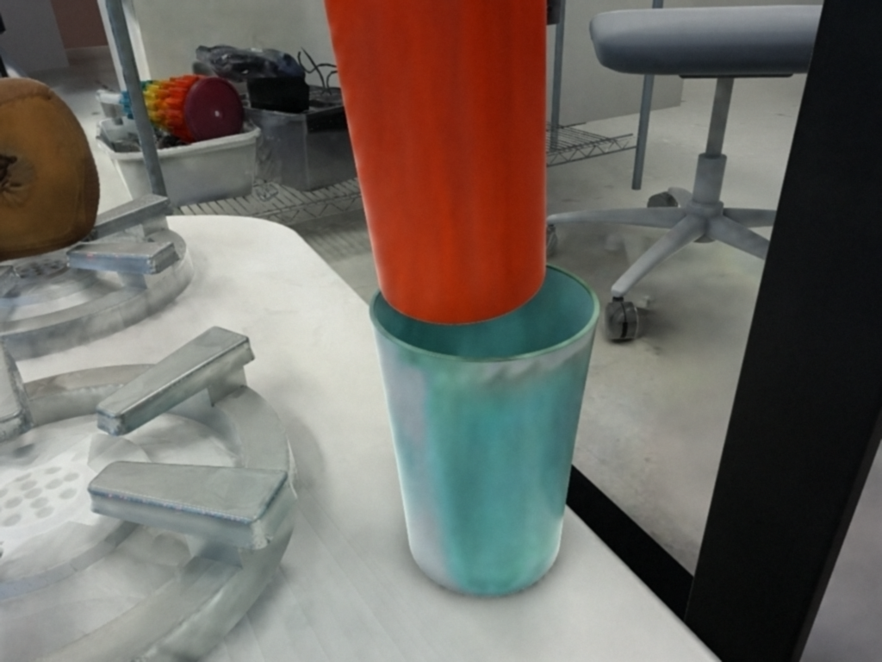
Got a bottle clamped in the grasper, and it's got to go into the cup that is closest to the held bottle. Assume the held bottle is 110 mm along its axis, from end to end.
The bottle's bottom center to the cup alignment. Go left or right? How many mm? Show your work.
Bottom at x=461, y=276, cup at x=482, y=299
Gap along the axis ≈ 4.6 mm
Pushed straight in, it lands at x=462, y=296
Its miss has a component of 20.4 px left
Scale that way ≈ 4.81 px/mm
Offset = 20.4 / 4.81 = 4.2 mm
Answer: Right, 4.2 mm

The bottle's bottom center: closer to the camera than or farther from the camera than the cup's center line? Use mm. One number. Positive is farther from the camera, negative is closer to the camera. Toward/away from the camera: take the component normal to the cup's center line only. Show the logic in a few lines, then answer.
Bottom at x=461, y=276, cup at x=482, y=299
Gap along the axis ≈ 4.6 mm
Pushed straight in, it lands at x=462, y=296
Its miss has a component of 3.8 px farther from the camera
Scale that way ≈ 2.16 px/mm
Offset = 3.8 / 2.16 = 1.8 mm
Answer: +1.8

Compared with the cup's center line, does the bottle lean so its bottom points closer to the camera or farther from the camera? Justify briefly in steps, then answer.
If it were straight, the bottle would be seen about 65° from end-on
It's seen about 57° from end-on
Its rear end leans 65 - 57 = 8° closer to the camera, so its bottom points farther from the camera
Answer: Farther

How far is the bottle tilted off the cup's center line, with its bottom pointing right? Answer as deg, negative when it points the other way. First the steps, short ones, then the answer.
Bottom at x=461, y=276
50 mm back along its center line: x=436, y=14
If it were straight, that would be at x=456, y=6
The difference has a component of 18.1 px left
At about 6.09 px/mm, that's 18.1 / 6.09 = 3.0 mm
Its rear end leans asin(3.0 / 50) = 3° that way, so its bottom points right
Answer: +3
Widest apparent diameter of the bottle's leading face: 166 px
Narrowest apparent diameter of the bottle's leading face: 92 px
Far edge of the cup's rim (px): x=481, y=256
